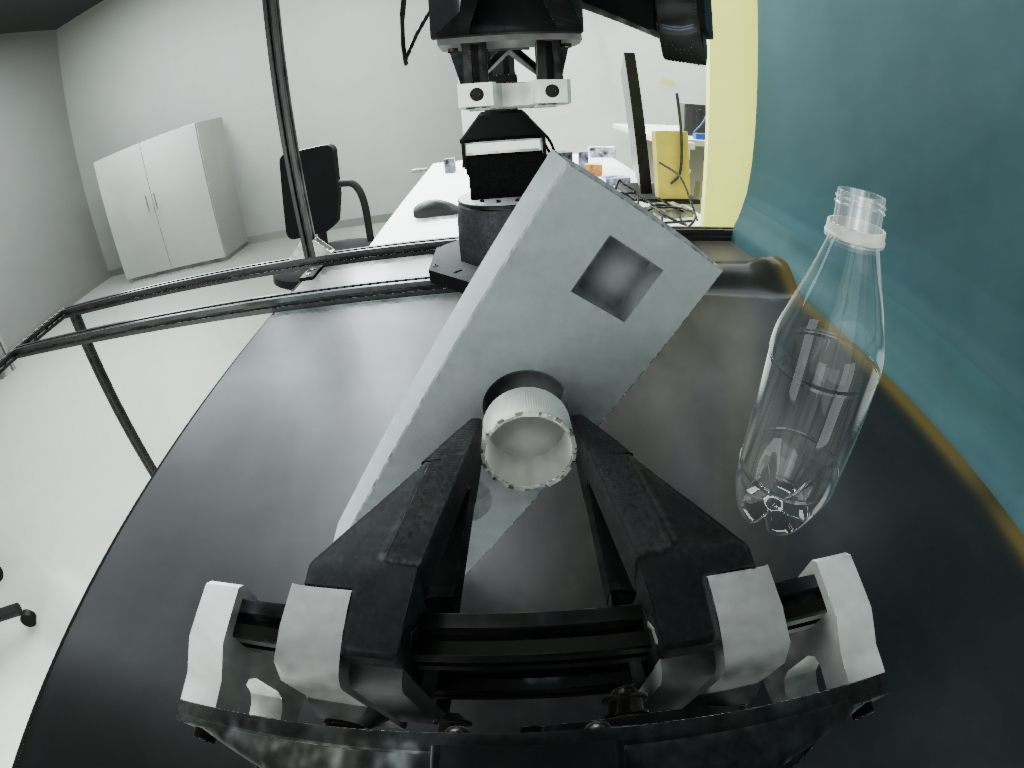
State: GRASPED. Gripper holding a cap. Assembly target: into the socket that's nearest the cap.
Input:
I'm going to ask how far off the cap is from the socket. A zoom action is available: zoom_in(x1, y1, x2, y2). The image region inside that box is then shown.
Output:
zoom_in(440, 370, 600, 530)
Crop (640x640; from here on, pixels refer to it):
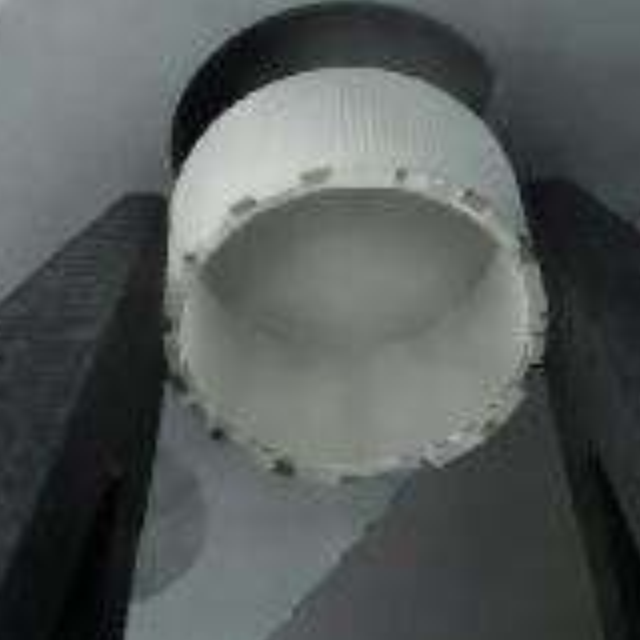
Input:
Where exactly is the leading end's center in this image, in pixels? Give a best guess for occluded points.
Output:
(344, 211)
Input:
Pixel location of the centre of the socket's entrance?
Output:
(342, 146)
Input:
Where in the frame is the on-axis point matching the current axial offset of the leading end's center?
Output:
(350, 210)
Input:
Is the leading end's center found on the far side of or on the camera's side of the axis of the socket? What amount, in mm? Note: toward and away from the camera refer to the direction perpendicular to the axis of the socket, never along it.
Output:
0 mm
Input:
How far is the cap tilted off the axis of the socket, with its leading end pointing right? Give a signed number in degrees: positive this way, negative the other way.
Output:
1
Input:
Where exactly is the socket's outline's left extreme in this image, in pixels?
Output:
(171, 166)
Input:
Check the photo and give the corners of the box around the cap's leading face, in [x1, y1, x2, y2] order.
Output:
[173, 60, 515, 348]
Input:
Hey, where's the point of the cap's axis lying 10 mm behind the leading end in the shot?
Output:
(351, 278)
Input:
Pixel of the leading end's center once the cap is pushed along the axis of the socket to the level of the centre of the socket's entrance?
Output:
(337, 147)
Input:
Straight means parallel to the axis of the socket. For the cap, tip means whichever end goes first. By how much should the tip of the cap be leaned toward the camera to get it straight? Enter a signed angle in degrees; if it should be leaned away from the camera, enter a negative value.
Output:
6°
